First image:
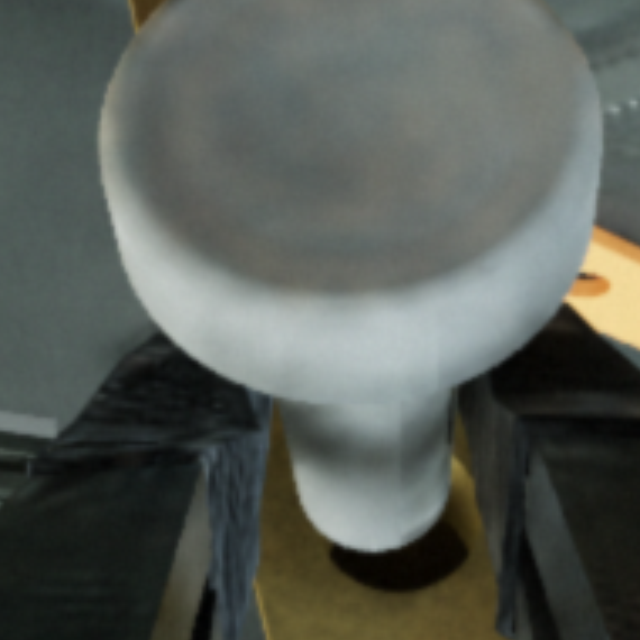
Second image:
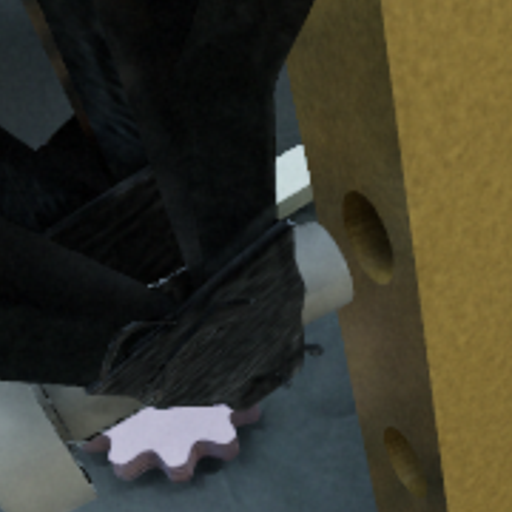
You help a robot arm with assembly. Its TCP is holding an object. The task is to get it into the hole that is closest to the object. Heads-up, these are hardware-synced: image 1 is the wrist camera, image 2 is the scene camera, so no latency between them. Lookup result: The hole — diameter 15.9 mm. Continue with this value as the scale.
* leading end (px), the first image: x=373, y=482
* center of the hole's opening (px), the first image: x=398, y=513
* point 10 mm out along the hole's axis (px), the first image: x=397, y=475
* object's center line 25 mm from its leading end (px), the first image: x=364, y=346
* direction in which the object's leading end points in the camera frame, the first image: [0.01, 0.57, 0.82]
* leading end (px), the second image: x=330, y=262
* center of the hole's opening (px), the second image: x=367, y=238
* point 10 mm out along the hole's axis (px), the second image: x=313, y=258
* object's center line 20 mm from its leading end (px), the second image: x=213, y=315
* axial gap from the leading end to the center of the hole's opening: 0.0080 m
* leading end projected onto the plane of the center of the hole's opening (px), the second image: x=374, y=245
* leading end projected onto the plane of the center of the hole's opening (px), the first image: x=375, y=512
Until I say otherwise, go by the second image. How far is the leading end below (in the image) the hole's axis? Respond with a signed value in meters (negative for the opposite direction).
+0.0016
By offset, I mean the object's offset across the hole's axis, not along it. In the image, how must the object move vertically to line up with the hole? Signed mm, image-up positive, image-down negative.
+1.6 mm
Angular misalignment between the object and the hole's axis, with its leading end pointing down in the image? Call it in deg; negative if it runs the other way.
-3
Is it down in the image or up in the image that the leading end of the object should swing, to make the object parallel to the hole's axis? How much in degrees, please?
3° down
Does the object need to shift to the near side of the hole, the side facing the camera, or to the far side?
far
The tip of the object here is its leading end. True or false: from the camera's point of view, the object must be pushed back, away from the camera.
True
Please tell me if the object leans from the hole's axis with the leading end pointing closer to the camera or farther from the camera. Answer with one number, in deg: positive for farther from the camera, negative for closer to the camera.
-2
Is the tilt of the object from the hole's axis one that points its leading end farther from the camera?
no
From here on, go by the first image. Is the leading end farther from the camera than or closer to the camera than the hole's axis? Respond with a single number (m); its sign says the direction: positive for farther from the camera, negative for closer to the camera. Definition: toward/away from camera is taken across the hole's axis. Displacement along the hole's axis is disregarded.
+0.0002
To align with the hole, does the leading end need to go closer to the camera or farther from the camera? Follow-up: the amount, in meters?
0.0002 m closer
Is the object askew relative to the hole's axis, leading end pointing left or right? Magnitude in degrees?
0°
